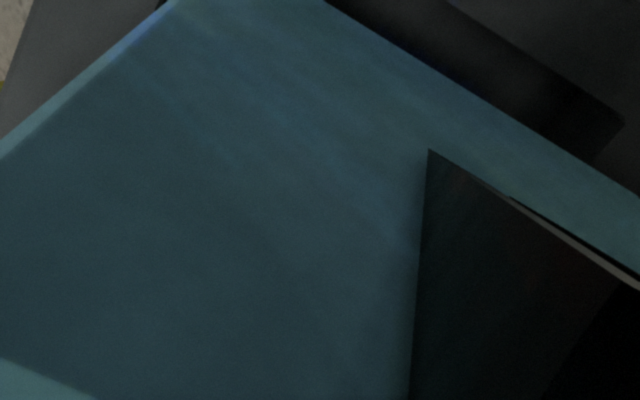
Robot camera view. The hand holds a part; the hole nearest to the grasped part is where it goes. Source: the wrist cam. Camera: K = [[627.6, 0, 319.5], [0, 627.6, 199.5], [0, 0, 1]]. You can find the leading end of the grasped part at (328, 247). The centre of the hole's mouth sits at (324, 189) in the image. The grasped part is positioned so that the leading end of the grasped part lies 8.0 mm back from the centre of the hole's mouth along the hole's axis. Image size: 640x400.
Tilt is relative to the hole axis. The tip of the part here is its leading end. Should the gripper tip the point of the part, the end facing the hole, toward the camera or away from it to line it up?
Toward the camera
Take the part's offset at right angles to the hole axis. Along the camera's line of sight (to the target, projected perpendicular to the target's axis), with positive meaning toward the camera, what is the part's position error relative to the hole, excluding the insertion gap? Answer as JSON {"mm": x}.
{"mm": -4}
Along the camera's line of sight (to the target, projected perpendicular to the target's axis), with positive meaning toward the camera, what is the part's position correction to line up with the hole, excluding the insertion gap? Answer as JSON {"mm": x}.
{"mm": 4}
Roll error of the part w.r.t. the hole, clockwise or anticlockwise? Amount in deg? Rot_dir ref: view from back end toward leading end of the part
1 deg anticlockwise
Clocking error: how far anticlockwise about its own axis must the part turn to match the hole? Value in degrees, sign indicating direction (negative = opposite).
-1
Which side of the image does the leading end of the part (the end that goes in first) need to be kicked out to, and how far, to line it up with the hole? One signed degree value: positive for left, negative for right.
6°
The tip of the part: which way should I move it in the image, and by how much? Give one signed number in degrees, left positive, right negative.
6°
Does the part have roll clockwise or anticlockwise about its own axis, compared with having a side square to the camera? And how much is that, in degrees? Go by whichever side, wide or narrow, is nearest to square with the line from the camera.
27 deg clockwise
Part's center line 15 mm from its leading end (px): (322, 323)
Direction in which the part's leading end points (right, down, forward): [0.06, -0.50, 0.86]
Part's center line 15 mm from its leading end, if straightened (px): (336, 327)
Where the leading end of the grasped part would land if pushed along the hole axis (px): (325, 214)
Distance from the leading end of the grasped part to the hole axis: 4 mm
